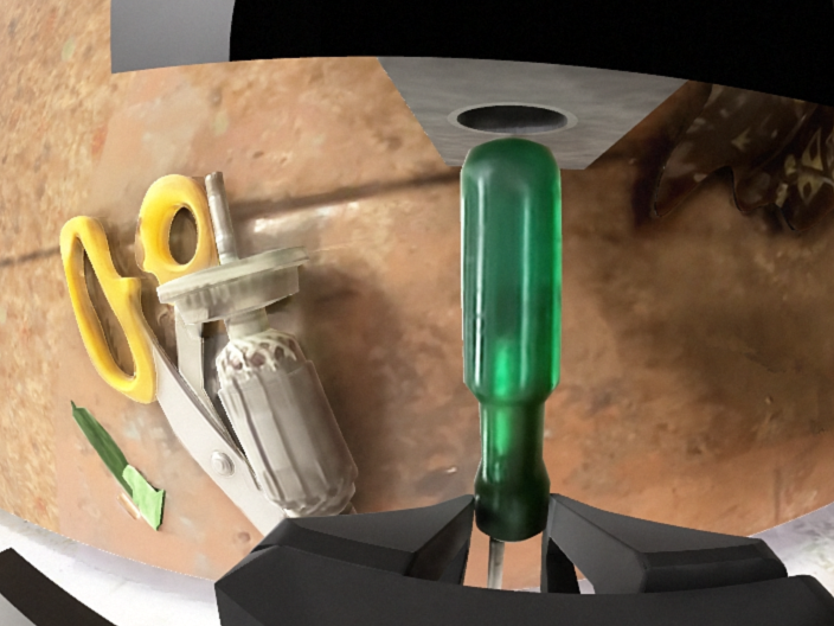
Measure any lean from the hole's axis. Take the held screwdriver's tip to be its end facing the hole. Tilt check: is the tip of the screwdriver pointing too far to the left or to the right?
left
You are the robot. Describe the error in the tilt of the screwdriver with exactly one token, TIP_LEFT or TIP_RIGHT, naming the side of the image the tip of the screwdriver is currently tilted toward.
TIP_LEFT
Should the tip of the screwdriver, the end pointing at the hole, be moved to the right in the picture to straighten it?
Yes
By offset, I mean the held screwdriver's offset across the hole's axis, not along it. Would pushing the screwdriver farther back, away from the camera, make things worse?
Yes
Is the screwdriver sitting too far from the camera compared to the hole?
Yes
